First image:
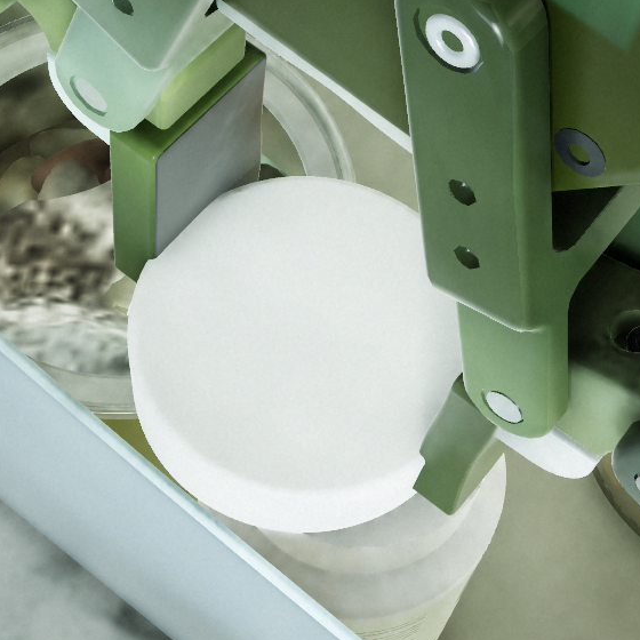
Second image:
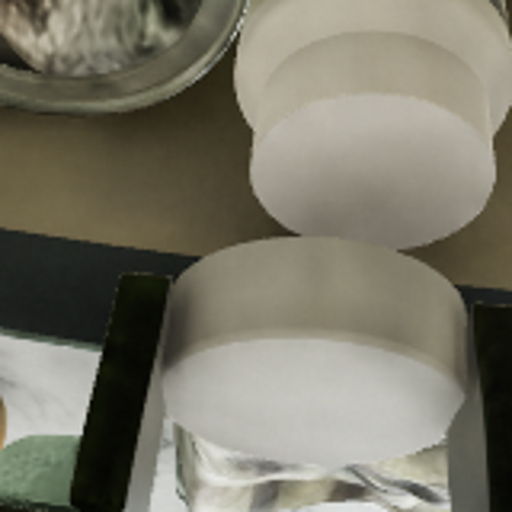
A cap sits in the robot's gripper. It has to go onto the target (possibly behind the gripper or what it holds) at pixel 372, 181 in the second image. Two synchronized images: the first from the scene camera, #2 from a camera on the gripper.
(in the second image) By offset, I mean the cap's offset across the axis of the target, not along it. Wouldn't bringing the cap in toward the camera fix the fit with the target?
Yes

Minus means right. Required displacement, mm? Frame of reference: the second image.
-8 mm

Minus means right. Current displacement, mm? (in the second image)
8 mm

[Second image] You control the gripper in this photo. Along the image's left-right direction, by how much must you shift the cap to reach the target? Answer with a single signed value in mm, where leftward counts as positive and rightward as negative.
-8 mm
